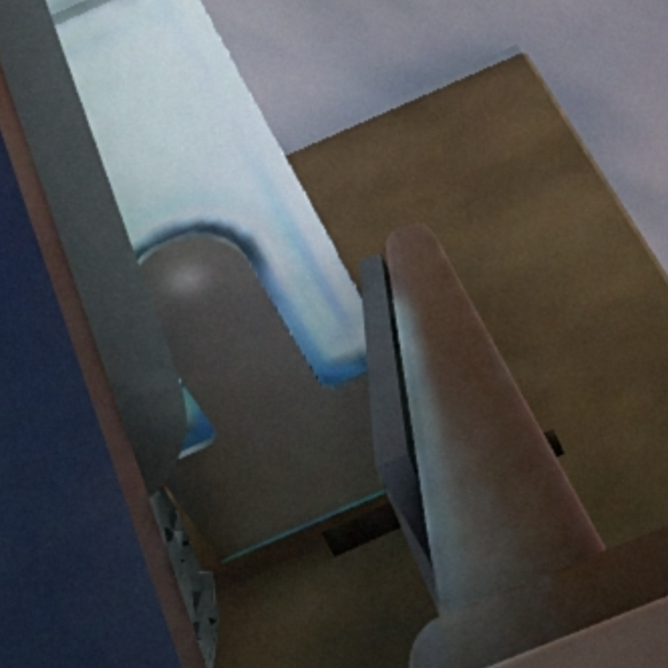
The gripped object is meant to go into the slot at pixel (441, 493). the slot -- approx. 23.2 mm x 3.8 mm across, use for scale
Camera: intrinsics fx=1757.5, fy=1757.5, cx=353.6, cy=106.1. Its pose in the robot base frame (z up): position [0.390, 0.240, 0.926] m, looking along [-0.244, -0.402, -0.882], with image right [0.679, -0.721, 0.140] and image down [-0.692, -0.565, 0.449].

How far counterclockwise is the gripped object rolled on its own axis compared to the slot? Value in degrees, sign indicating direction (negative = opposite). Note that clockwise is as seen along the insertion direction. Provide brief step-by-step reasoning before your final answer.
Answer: Across its leading end, its midline runs from (223, 556) to (447, 459)
Matched to the slot, that would run from (223, 558) to (446, 457)
So it's rolled about 1° clockwise
Answer: -1

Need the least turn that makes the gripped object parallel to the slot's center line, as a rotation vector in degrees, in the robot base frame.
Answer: [-12, 5, 0]

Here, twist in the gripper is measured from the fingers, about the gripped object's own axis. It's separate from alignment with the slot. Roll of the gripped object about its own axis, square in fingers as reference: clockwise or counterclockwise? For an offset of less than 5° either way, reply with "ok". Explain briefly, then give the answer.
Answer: Across its leading end, its midline runs from (223, 556) to (447, 459)
Square in the fingers, that would run from (222, 554) to (448, 461)
So it's rolled about 1° counterclockwise
Answer: ok

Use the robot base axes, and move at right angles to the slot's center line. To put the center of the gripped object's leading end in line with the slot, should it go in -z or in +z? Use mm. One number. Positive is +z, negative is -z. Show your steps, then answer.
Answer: Move right ≈ 9.0 mm, along [0.90, -0.40, -0.16]
Move away from the camera ≈ -1.7 mm, along [-0.15, 0.07, -0.99]
z: 9.0 × -0.16 + -1.7 × -0.99 = 0.2 mm
Answer: 0.2

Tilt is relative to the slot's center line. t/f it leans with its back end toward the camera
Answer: true

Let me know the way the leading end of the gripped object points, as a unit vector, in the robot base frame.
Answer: [-0.41, -0.89, -0.22]
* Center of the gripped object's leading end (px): (335, 508)
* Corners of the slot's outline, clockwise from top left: (321, 532), (553, 428), (564, 453), (327, 560)
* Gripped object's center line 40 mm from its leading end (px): (152, 222)
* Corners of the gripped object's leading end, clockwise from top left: (220, 544), (443, 448), (451, 470), (225, 568)
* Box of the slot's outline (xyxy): [321, 428, 564, 560]
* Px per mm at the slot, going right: 11.1
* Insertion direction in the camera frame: [0.38, 0.80, 0.47]
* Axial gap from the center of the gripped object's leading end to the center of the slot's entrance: 3.0 mm
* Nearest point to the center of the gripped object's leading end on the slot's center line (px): (429, 470)
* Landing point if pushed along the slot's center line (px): (348, 531)
